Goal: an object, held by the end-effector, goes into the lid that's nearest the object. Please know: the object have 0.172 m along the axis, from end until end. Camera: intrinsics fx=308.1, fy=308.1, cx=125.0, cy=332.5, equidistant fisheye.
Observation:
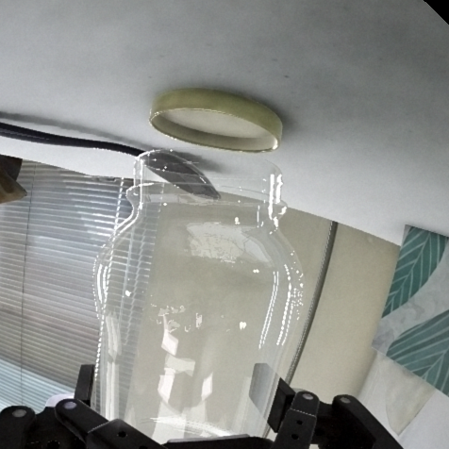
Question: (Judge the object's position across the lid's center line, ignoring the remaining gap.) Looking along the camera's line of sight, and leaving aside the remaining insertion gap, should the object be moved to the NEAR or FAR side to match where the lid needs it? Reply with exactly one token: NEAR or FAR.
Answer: FAR
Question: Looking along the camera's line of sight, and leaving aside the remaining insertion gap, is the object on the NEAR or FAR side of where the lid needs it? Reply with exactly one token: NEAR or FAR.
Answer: NEAR
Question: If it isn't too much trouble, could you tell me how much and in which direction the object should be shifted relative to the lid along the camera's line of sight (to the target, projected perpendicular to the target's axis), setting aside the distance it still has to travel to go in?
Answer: 30 mm away from the camera
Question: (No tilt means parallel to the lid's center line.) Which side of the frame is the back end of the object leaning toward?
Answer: Right
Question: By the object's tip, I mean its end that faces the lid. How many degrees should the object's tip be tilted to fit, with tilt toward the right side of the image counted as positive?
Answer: 6°
